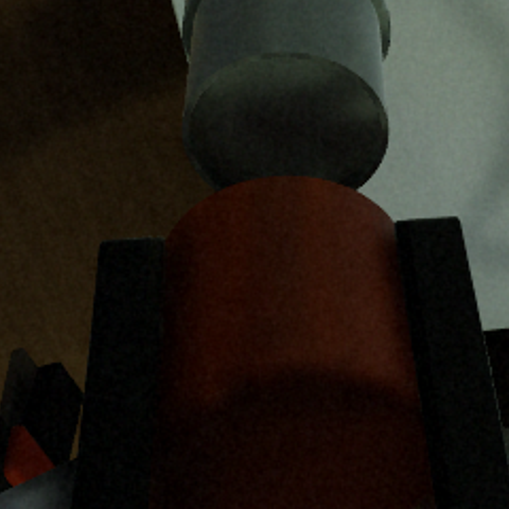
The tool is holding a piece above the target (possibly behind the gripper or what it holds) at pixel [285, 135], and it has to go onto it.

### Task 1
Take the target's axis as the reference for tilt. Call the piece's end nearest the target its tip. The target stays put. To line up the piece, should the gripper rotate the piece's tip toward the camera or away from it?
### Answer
Rotate the tip 1.6° toward the camera.
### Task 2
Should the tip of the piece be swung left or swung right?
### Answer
It should be swung right.
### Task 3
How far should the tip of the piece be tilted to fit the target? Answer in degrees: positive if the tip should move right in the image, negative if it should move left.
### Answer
+2.9°
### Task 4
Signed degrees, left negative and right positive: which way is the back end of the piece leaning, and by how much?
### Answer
+2.9°
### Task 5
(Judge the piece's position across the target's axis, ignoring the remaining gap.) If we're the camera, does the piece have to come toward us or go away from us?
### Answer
toward us
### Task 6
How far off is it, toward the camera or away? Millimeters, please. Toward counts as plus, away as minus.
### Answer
-9 mm
